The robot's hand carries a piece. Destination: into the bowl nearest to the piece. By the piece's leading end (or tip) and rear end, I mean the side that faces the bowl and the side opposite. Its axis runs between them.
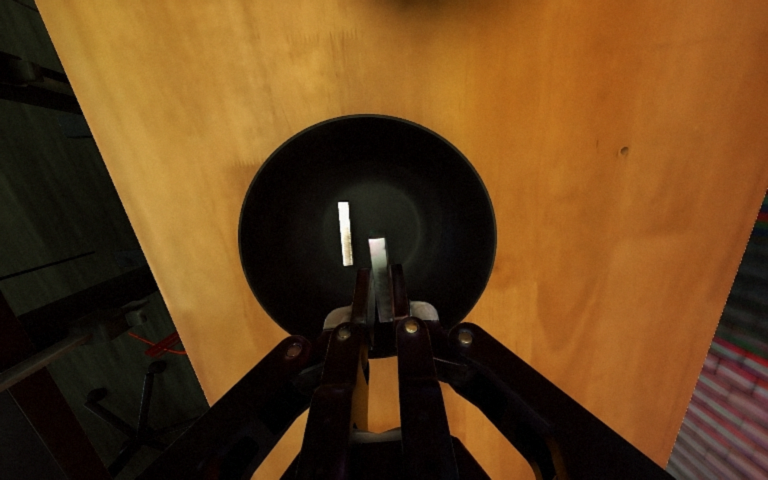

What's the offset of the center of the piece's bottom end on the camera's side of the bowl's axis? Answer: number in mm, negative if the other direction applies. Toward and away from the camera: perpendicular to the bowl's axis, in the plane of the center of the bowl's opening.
-6.9
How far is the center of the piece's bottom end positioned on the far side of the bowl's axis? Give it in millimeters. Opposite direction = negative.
6.9
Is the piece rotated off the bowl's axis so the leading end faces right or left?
Right
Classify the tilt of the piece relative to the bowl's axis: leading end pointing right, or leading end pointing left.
Right
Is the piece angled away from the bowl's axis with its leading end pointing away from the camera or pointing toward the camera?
Toward
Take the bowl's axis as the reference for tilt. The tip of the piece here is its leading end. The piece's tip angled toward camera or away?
toward
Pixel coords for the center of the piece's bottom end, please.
(382, 272)
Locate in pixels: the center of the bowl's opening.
(371, 255)
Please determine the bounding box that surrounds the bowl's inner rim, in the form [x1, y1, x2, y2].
[241, 117, 493, 356]
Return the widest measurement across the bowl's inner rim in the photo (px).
253 px
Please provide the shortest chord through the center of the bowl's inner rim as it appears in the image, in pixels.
238 px
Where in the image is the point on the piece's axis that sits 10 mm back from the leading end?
(382, 280)
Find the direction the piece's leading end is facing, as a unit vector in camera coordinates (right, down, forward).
[0.00, -0.38, 0.93]
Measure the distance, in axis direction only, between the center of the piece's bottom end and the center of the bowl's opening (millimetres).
12.1 mm
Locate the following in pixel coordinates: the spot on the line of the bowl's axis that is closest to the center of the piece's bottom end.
(371, 262)
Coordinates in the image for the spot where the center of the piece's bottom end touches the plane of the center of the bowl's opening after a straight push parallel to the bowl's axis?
(381, 264)
